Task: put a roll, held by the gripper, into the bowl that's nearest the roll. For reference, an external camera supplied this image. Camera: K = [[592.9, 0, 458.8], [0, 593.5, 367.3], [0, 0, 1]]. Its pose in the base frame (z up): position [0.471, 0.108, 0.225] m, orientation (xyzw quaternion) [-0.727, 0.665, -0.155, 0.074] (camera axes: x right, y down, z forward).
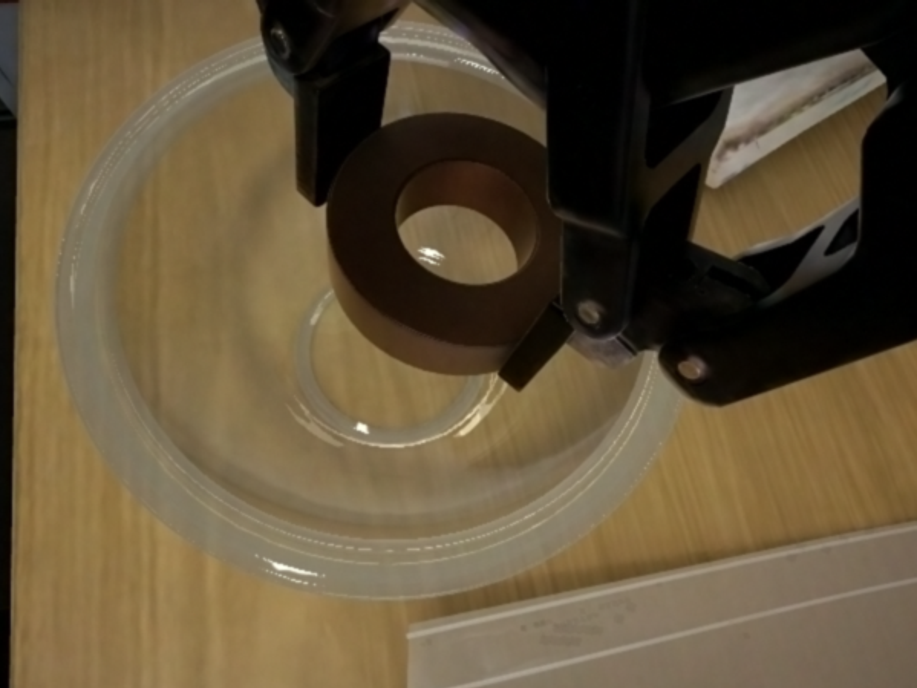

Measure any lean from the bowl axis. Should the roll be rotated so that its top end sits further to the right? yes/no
no
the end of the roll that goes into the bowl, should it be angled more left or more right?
right
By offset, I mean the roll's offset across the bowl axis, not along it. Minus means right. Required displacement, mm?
15.0 mm
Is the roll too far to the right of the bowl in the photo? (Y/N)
Y
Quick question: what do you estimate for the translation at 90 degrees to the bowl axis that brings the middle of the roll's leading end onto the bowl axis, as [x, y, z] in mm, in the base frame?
[3.9, 14.8, 0.0]
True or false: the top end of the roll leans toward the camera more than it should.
False
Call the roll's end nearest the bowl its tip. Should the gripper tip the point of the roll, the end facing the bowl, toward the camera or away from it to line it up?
Away from it
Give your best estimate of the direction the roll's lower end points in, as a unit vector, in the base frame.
[-0.06, 0.05, -1.00]
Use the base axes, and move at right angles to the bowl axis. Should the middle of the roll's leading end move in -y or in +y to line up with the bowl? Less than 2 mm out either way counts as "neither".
+y
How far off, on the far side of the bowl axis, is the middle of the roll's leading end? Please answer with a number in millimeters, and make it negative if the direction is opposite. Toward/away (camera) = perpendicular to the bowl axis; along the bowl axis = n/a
-3.2
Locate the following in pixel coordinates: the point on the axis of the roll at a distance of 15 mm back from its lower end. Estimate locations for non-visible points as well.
(465, 228)
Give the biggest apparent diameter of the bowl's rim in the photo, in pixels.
574 px
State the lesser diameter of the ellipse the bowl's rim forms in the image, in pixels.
512 px
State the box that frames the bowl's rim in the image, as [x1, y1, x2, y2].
[96, 40, 666, 554]
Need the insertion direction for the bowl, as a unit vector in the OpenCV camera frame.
[-0.13, 0.31, 0.94]
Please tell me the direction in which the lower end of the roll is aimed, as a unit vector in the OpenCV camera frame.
[-0.19, 0.36, 0.91]
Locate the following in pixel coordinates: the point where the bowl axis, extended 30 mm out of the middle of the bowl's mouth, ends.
(402, 196)
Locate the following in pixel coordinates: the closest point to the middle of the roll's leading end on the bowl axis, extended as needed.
(399, 241)
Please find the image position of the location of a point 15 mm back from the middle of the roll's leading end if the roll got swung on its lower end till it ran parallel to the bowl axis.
(461, 231)
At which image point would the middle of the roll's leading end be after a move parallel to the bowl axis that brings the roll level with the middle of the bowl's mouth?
(449, 278)
